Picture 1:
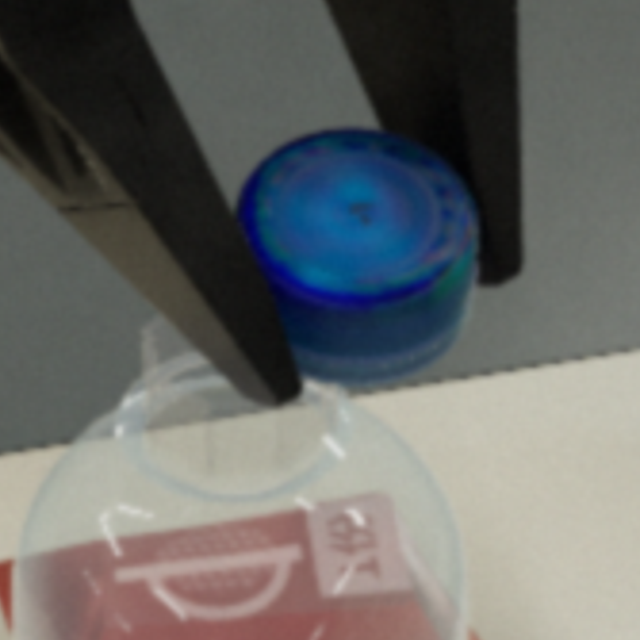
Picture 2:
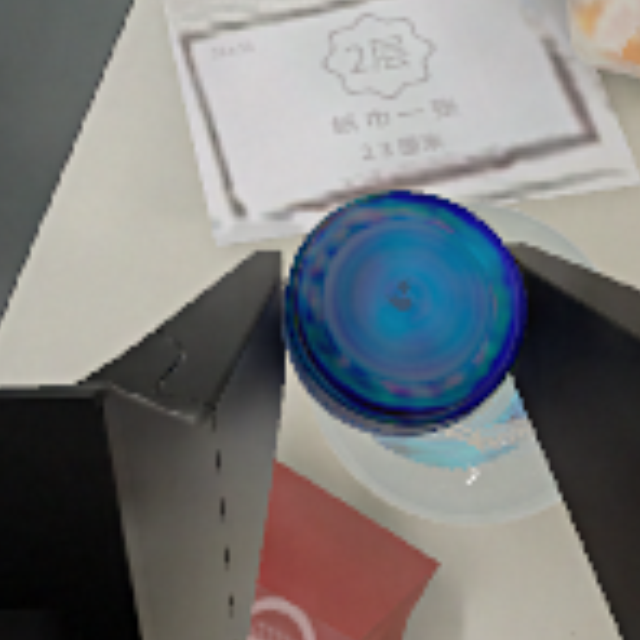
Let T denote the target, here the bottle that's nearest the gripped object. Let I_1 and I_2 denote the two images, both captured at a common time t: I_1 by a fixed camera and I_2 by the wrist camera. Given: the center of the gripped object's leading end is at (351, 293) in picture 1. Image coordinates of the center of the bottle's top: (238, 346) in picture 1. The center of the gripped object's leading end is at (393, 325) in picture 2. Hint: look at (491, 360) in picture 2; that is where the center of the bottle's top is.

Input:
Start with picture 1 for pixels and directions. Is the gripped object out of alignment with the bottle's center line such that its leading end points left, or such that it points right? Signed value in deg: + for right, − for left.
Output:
-1
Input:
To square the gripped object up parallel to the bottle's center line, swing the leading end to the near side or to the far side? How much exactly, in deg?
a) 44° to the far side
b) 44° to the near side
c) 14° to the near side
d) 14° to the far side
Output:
c
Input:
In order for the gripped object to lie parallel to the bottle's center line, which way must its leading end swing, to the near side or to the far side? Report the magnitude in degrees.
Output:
14° to the near side
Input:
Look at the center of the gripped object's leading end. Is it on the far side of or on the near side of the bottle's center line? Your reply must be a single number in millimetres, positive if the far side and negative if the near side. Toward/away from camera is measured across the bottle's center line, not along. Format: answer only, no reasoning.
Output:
4
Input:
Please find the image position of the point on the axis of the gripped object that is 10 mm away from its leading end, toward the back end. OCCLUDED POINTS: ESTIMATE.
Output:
(355, 242)
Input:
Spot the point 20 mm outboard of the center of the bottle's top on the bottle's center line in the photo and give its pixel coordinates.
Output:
(234, 221)
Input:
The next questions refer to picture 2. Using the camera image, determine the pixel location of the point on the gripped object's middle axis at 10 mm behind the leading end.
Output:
(401, 309)
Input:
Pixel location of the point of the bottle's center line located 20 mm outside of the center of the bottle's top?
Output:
(514, 366)
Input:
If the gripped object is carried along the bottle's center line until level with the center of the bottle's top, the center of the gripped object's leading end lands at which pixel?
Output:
(392, 325)
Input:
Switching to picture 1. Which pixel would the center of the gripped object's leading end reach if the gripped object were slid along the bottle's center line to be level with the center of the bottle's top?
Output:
(351, 329)
